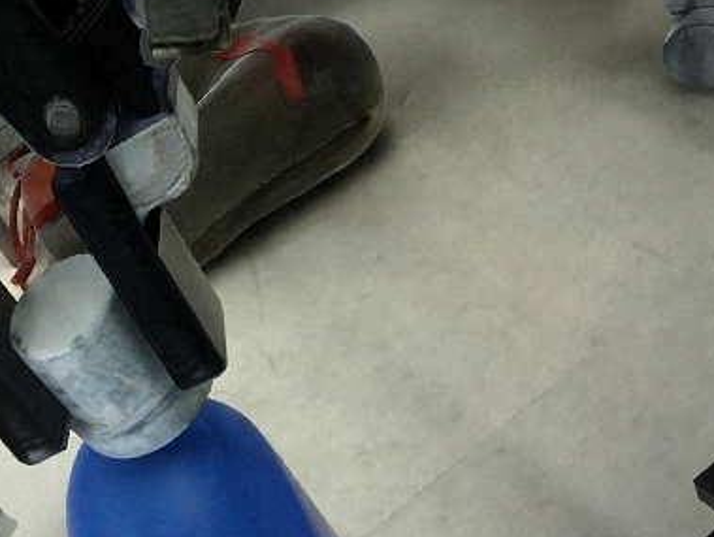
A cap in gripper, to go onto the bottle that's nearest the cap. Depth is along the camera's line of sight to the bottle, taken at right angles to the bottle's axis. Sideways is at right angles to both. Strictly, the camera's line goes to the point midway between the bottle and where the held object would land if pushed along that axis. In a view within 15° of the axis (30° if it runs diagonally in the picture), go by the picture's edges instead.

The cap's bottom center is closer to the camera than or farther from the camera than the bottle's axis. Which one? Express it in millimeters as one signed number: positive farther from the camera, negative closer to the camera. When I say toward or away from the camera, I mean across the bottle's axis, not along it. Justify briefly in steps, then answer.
Bottom at [147, 390], bottle at [124, 443]
Gap along the axis ≈ 5.8 mm
Pushed straight on, it lands at [163, 412]
Its miss has a component of 0.6 px farther from the camera
Scale that way ≈ 3.88 px/mm
Offset = 0.6 / 3.88 = 0.2 mm
Answer: 0.2
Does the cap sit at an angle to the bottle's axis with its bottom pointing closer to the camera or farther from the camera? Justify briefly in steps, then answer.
Bottom at [147, 390]
20 mm back along its center line: [77, 320]
If it were straight, that would be at [84, 305]
The difference has a component of 6.3 px closer to the camera
At about 3.67 px/mm, that's 6.3 / 3.67 = 1.7 mm
Its upper end leans asin(1.7 / 20) = 5° that way, so its bottom points farther from the camera
Answer: Farther
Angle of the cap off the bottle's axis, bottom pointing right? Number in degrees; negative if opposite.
7
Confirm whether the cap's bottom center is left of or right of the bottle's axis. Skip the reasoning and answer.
Right
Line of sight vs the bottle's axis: 51 degrees
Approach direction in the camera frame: [0.43, 0.65, 0.63]
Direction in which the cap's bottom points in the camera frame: [0.48, 0.53, 0.70]
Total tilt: 8 degrees
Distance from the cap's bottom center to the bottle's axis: 8.1 mm
